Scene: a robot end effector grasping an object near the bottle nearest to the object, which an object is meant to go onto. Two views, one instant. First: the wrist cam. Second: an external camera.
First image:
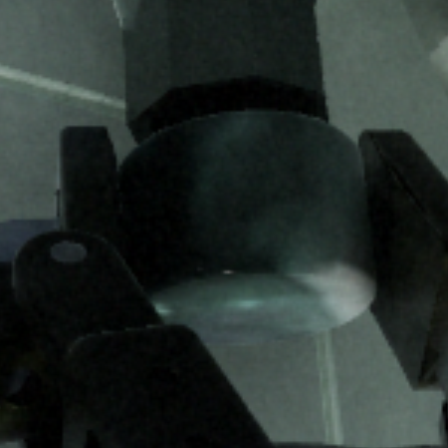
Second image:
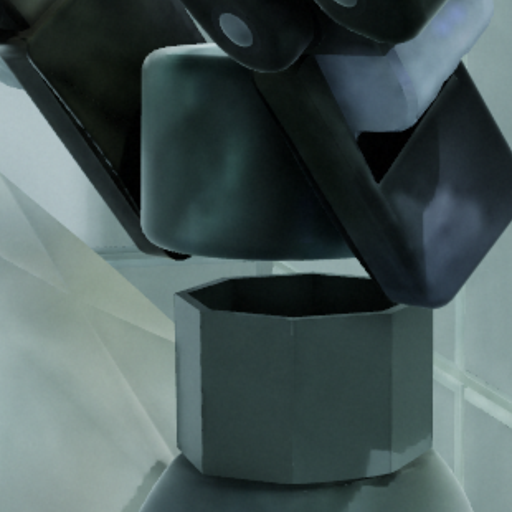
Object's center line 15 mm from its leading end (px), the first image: (242,257)
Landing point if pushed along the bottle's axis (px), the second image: (293,295)
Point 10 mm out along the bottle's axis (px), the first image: (235,188)
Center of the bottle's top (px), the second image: (302,293)
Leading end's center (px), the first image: (235,162)
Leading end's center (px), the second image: (293,242)
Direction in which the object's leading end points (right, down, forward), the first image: [0.02, -0.92, 0.39]
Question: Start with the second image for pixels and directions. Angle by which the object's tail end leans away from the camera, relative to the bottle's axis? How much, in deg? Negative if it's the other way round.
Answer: 1
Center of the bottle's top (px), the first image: (230,129)
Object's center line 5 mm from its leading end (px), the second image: (293,200)
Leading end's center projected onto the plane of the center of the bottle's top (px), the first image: (231,124)
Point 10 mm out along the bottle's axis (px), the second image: (302,212)
